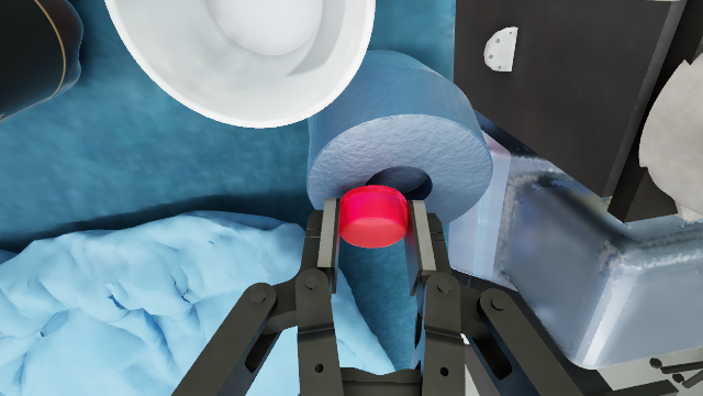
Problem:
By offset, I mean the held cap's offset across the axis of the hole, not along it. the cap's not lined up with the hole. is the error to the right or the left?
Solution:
to the left
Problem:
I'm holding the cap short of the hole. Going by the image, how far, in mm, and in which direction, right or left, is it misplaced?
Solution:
12.7 mm, left
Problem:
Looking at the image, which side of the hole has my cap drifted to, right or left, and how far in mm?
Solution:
Left, 12.7 mm
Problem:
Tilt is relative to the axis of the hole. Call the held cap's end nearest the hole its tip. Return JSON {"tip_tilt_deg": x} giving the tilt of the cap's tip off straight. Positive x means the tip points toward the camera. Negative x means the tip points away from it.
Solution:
{"tip_tilt_deg": 4.3}
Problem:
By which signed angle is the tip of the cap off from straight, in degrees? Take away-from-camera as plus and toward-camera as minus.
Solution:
-4.3°
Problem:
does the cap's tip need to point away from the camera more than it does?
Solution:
yes
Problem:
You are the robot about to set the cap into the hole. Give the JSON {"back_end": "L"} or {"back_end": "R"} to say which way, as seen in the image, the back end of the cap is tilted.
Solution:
{"back_end": "L"}
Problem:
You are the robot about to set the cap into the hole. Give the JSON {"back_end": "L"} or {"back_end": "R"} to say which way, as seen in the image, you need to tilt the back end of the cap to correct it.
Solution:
{"back_end": "R"}
